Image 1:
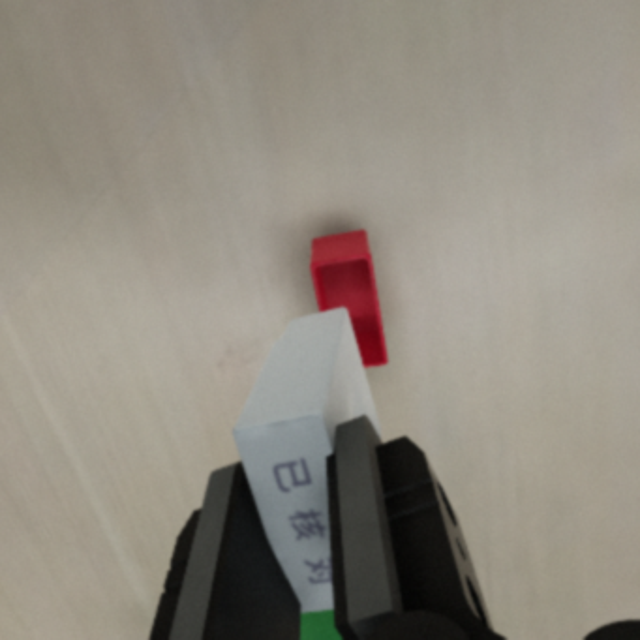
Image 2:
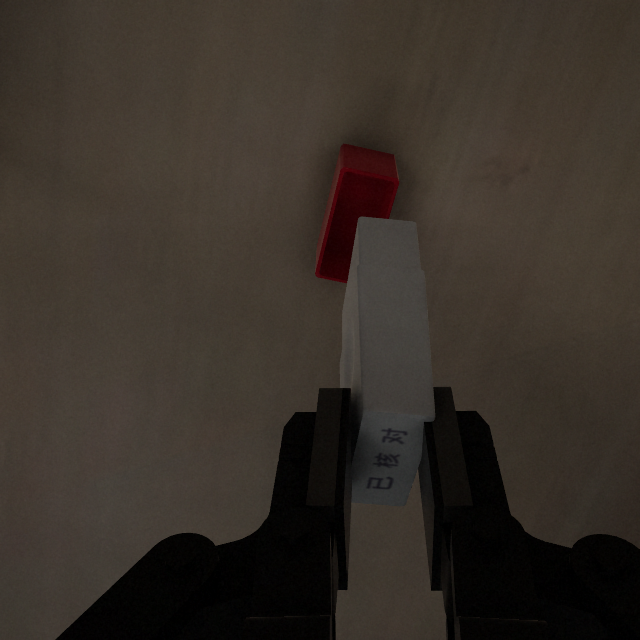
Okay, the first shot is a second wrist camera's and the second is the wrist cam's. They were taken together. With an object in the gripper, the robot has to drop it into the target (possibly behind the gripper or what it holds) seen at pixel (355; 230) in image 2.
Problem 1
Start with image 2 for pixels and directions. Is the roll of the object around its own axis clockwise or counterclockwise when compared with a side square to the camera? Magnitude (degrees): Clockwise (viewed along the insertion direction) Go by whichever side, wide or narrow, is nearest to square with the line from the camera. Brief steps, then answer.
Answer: Across its leading end, its midline runs from x=349, y=267 to x=404, y=272
Square to the camera, that would run from x=349, y=271 to x=405, y=268
So it's rolled about 11° clockwise
=> 11° clockwise
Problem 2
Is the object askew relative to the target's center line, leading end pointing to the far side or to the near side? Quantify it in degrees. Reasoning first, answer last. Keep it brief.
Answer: If it were straight, the object would be seen about 28° from end-on
It's seen about 41° from end-on
Its back end leans 41 - 28 = 13° to the far side, so its leading end points to the near side
=> 13° to the near side
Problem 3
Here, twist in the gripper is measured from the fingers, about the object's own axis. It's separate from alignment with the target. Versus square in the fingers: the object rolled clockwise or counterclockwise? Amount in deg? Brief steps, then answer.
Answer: Across its leading end, its midline runs from x=349, y=267 to x=404, y=272
Square in the fingers, that would run from x=349, y=270 to x=405, y=269
So it's rolled about 9° clockwise
=> 9° clockwise
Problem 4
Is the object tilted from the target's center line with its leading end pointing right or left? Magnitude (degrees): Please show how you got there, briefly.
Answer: Leading end at x=377, y=270
50 mm back along its center line: x=383, y=417
If it were straight, that would be at x=386, y=379
The difference has a component of 4.3 px left
At about 4.6 px/mm, that's 4.3 / 4.6 = 0.9 mm
Its back end leans asin(0.9 / 50) = 1° that way, so its leading end points right
=> 1° right
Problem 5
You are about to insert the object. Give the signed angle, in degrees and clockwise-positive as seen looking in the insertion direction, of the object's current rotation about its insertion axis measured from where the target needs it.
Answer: -6°
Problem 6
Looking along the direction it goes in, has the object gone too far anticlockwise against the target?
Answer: Yes
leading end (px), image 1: x=335, y=376
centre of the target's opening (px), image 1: x=350, y=316
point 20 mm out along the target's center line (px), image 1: x=353, y=350
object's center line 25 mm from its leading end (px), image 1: x=327, y=417
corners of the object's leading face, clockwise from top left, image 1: x=289, y=320, x=346, y=305, x=381, y=431, x=325, y=442
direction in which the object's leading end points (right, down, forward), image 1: [0.19, -0.23, 0.95]
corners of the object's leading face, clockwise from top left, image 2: x=358, y=216, x=417, y=221, x=394, y=317, x=342, y=313
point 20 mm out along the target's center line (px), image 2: x=356, y=260
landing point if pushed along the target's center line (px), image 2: x=373, y=227
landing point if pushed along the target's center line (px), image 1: x=334, y=325
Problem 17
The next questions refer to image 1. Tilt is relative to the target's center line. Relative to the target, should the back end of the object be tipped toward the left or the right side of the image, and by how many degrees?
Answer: Toward the right side, 4 degrees
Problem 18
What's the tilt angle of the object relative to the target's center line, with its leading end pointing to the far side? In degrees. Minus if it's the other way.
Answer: 13
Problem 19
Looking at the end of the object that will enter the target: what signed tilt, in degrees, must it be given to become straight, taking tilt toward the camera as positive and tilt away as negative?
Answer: 13°
